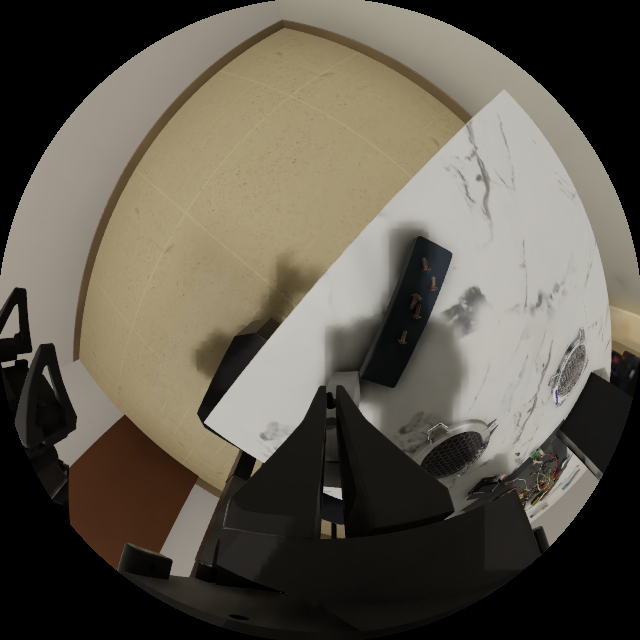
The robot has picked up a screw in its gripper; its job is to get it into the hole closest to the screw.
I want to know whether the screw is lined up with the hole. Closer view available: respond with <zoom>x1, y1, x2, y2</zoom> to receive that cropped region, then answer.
<zoom>300, 370, 400, 470</zoom>
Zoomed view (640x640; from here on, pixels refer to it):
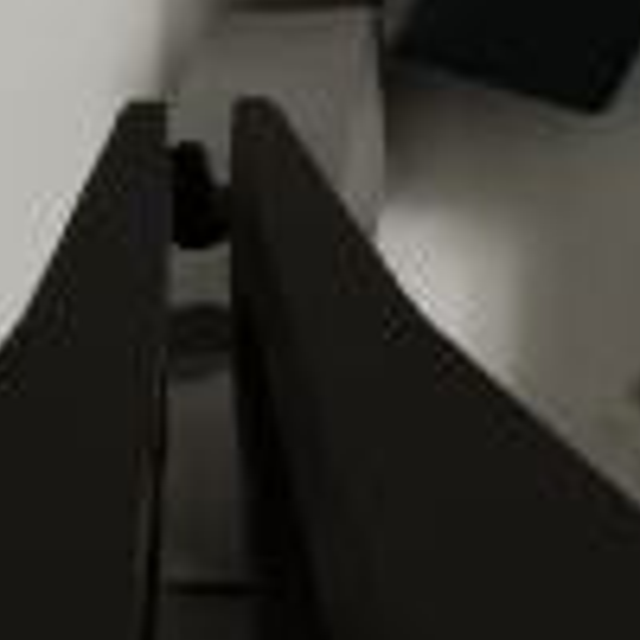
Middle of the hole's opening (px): x=188, y=341
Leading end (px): x=200, y=224
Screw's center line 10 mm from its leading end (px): x=186, y=153
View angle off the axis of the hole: 49 deg
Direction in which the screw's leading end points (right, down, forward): [0.15, 0.82, 0.56]
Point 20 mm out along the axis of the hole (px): x=158, y=169
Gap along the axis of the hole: 18.7 mm
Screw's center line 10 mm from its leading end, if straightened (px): x=184, y=124
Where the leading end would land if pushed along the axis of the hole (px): x=226, y=387

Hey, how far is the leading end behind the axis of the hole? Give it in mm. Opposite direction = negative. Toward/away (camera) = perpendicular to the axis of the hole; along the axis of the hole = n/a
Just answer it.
-7.2

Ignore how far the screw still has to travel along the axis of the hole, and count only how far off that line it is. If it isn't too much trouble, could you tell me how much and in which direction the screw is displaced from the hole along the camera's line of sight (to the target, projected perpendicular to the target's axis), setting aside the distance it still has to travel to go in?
7.2 mm toward the camera

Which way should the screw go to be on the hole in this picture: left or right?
left

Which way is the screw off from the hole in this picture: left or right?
right

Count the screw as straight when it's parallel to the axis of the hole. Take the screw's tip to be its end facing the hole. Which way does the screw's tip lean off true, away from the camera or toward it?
Away

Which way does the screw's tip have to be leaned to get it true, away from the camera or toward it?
Toward
